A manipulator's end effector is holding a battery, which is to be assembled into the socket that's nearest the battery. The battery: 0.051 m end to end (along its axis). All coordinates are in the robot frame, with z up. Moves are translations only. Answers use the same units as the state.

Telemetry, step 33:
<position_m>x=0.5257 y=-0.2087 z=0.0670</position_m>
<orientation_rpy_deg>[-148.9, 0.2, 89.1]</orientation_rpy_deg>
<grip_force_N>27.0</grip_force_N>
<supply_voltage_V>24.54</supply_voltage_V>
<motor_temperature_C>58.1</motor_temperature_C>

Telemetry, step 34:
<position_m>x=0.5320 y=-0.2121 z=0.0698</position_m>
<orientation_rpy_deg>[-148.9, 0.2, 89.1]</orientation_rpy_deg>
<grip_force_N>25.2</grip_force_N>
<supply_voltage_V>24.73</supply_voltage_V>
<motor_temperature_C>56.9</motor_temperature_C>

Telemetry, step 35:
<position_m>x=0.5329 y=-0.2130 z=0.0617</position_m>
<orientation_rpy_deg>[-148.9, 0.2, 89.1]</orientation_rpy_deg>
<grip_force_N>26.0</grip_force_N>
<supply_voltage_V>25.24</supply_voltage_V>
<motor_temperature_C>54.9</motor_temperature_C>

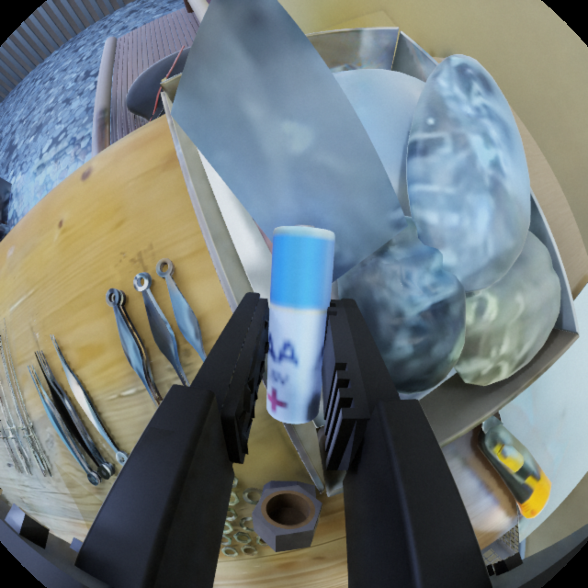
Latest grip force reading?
26.0 N
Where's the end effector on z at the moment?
0.0617
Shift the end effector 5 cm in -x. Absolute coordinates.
x=0.4829 y=-0.2130 z=0.0617
